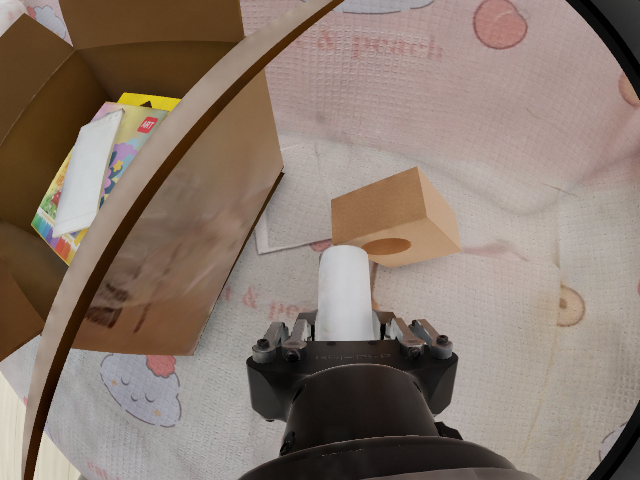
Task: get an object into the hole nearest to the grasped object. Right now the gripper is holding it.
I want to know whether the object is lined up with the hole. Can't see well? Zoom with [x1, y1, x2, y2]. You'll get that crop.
[240, 160, 490, 410]
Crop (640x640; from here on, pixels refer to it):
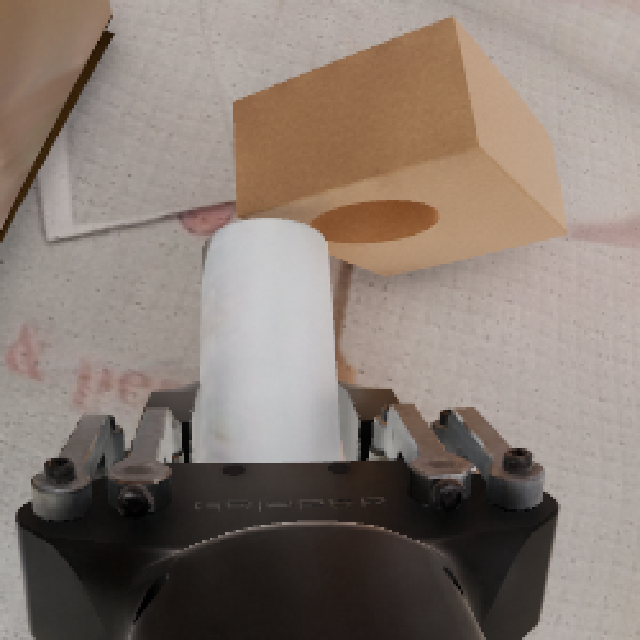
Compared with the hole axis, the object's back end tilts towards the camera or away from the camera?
Towards
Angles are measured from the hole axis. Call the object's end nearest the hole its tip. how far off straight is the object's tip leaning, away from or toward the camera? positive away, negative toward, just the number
+12°
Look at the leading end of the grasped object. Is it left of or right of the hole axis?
Left
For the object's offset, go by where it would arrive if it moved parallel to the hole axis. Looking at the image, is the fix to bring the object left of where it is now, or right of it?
The fix is to bring it right.
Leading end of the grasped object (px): (265, 250)
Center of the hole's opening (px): (374, 223)
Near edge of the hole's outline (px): (378, 200)
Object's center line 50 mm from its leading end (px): (268, 393)
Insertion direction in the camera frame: [-0.02, -0.94, 0.35]
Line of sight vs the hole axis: 72 deg
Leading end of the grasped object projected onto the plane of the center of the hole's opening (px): (264, 229)
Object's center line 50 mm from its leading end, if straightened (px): (270, 400)
